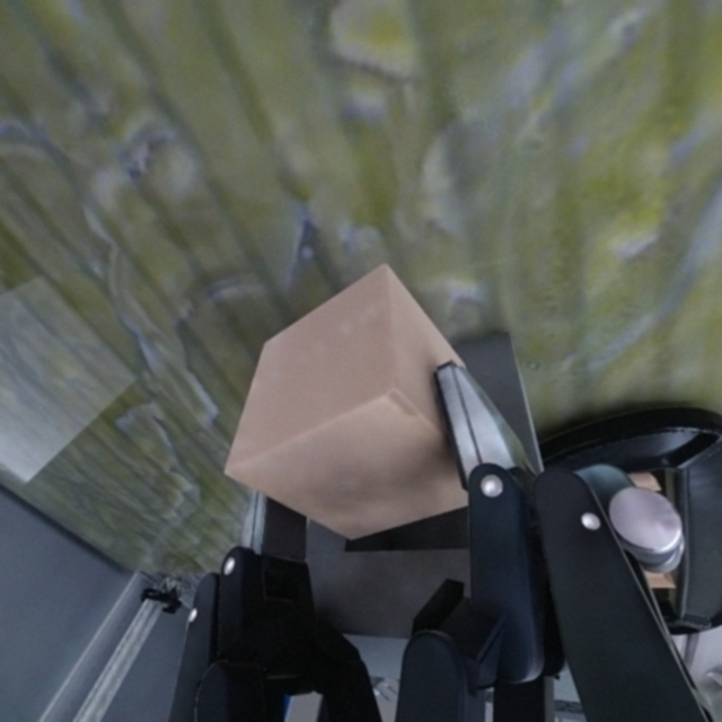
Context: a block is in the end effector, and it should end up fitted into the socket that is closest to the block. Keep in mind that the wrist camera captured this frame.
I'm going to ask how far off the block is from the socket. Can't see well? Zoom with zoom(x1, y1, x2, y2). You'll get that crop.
zoom(220, 260, 590, 630)
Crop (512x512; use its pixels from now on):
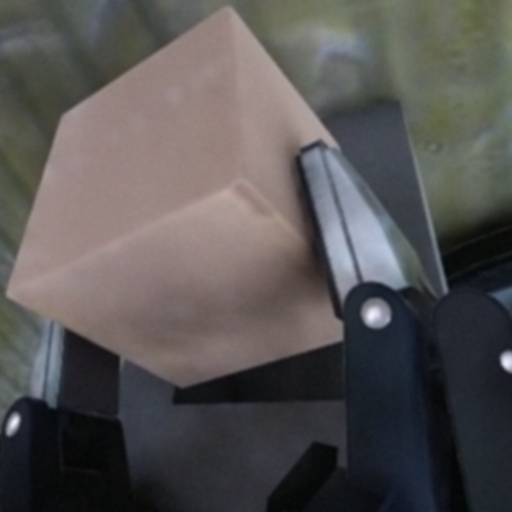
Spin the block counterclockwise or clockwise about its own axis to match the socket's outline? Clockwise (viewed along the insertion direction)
clockwise
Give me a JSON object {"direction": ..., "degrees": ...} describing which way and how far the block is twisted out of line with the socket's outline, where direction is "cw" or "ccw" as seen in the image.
{"direction": "ccw", "degrees": 6}
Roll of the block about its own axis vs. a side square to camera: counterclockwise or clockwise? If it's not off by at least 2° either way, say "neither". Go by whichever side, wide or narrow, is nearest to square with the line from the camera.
clockwise
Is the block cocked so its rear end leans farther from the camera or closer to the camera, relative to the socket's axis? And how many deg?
4° closer
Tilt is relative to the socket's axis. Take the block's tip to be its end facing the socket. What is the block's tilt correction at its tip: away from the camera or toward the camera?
The tip needs 4° toward the camera.
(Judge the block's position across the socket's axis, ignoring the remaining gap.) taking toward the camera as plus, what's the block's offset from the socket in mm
-3.2 mm
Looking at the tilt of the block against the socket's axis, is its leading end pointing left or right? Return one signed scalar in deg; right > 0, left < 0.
+14
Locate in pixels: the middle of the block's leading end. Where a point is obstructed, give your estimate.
(265, 260)
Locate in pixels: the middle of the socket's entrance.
(283, 300)
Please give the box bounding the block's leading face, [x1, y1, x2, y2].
[180, 145, 393, 390]
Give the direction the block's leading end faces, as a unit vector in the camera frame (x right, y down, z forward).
[0.60, 0.59, 0.54]
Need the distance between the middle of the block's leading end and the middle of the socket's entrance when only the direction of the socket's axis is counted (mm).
14.9
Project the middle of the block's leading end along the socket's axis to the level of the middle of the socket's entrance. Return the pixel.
(282, 291)
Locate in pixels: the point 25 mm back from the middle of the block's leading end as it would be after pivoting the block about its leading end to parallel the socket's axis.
(232, 200)
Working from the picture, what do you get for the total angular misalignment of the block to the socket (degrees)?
15
